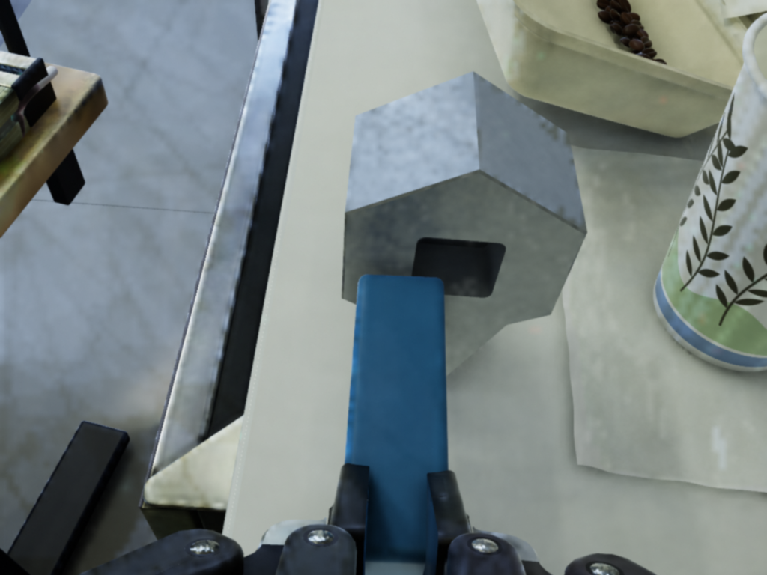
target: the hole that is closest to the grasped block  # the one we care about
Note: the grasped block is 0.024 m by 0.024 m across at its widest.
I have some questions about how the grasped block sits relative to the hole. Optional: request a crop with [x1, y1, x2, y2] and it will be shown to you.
[190, 130, 630, 570]
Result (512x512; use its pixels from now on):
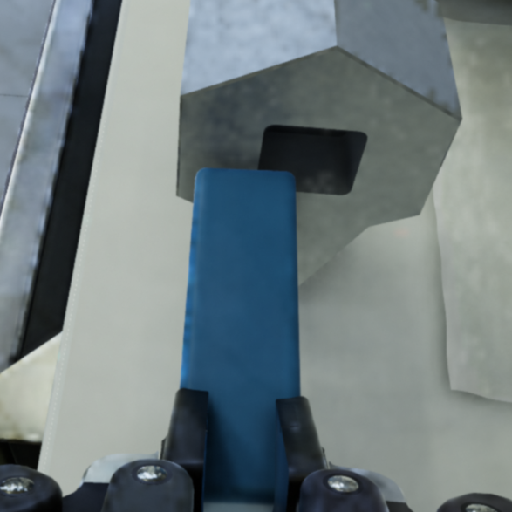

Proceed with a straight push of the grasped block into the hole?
Not yet. Roll the grasped block 3° clockwise, as seen from its tail end. Move the grasped block 16.3 mm right and 3.6 mm closer to the camera. Then guide it straight in.
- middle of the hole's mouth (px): x=309, y=161
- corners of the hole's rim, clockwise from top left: x=265, y=123, x=369, y=132, x=349, y=195, x=254, y=188
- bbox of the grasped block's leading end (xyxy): [196, 163, 295, 224]
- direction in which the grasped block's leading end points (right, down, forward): [0.04, -0.78, 0.62]

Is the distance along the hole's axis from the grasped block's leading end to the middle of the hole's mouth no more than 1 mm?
no
